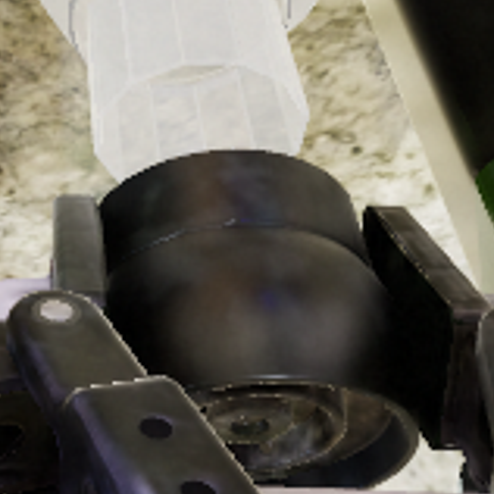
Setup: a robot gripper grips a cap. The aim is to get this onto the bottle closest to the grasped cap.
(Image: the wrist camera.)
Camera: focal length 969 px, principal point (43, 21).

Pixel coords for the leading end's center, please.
(218, 233)
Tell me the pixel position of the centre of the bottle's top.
(199, 133)
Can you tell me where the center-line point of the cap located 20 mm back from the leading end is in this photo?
(235, 337)
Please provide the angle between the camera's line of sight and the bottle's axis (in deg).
50
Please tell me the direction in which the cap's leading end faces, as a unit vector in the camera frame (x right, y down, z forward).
[0.00, -0.68, 0.74]
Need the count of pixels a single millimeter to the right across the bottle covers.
5.3
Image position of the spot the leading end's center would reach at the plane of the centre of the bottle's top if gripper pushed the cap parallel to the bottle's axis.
(202, 140)
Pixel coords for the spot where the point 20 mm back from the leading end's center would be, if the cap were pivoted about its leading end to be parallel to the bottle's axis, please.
(237, 336)
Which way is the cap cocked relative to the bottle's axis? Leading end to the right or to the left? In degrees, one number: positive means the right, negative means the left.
1
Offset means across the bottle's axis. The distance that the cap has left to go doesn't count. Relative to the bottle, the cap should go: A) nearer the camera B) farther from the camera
A
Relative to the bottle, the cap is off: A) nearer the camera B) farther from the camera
B
